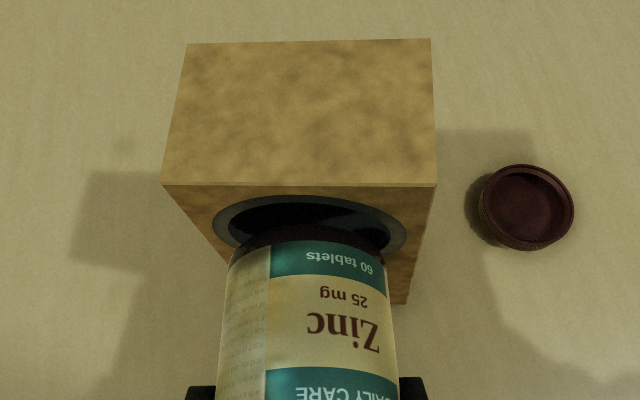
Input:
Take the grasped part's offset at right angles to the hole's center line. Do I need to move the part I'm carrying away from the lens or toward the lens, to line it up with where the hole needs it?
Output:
I need to move it toward the lens.
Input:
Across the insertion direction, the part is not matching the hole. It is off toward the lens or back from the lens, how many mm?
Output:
Back from the lens, 7.3 mm.
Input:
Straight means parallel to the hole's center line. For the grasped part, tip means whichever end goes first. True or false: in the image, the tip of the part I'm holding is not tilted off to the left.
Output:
False
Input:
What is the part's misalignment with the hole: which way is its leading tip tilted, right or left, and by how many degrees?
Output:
Left, 4 degrees
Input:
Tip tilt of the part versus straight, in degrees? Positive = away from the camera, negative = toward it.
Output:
+13°
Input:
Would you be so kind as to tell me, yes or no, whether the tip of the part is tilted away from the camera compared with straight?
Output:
Yes
